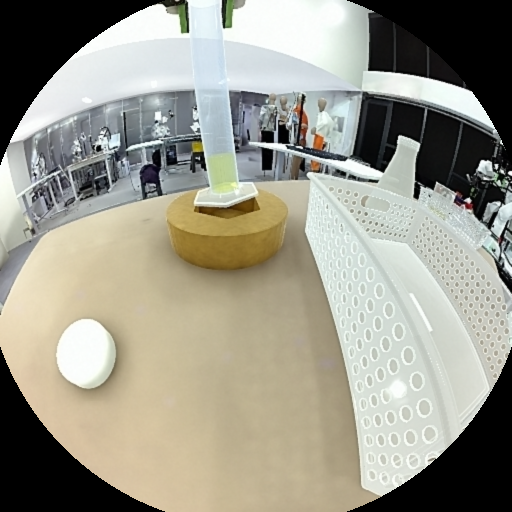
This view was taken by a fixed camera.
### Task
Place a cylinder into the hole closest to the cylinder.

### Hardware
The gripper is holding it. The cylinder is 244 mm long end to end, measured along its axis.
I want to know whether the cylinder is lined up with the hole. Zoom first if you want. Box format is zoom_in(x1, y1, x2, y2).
zoom_in(150, 0, 400, 250)
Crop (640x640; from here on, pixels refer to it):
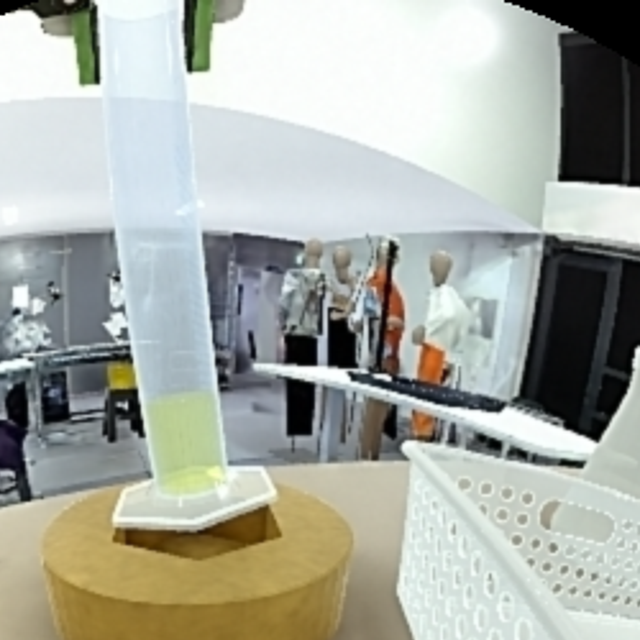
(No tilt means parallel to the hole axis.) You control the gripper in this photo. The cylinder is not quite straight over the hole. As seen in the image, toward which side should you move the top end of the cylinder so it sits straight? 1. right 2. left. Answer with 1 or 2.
1
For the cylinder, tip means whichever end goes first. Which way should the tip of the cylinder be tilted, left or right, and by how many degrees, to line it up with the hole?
Left, 8.3 degrees
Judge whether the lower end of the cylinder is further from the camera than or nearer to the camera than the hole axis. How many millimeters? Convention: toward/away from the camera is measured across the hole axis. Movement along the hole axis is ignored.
Unclear from this view: somewhere between 1.0 mm further and 13.0 mm further. A closer look or another angle would help.
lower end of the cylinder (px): (194, 497)
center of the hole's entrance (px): (196, 519)
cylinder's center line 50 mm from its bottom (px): (177, 385)
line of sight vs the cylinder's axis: 71.3 degrees
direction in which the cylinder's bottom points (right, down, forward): [0.08, 0.78, 0.62]
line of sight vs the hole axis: 67.5 degrees
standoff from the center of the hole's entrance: 8.2 mm
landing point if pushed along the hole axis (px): (194, 514)
